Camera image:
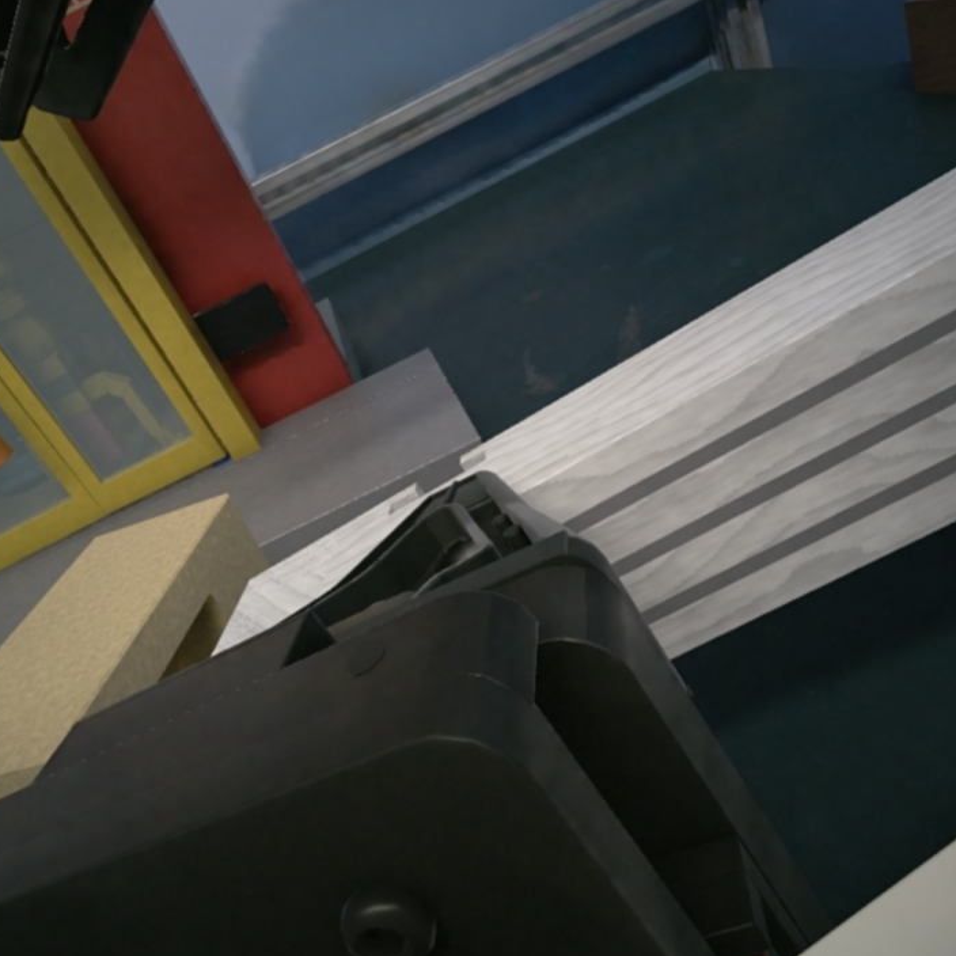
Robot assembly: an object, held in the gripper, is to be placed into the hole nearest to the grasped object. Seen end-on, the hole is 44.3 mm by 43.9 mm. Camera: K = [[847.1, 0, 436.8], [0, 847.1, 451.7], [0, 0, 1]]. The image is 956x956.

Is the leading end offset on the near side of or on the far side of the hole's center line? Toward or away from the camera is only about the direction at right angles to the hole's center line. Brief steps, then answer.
Leading end at (285, 707), hole at (223, 728)
Gap along the axis ≈ 22.0 mm
Pushed straight in, it lands at (195, 729)
Its miss has a component of 28.0 px to the near side
Scale that way ≈ 2.75 px/mm
Offset = 28.0 / 2.75 = 10.2 mm
=> Near side

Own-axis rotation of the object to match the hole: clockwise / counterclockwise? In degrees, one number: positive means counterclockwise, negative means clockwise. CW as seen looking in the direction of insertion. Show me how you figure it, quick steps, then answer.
Across its leading end, its midline runs from (222, 632) to (344, 777)
Matched to the hole, that would run from (220, 636) to (344, 772)
So it's rolled about 4° clockwise
=> 4

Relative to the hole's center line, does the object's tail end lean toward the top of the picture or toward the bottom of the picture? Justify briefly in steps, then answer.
Leading end at (285, 707)
50 mm back along its center line: (493, 596)
If it were straight, that would be at (514, 650)
The difference has a component of 57.5 px toward the top of the picture
At about 5.37 px/mm, that's 57.5 / 5.37 = 10.7 mm
Its tail end leans asin(10.7 / 50) = 12° that way, so its leading end points toward the bottom of the picture
=> Up
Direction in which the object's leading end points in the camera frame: [-0.84, 0.49, 0.23]
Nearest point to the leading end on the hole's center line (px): (309, 707)
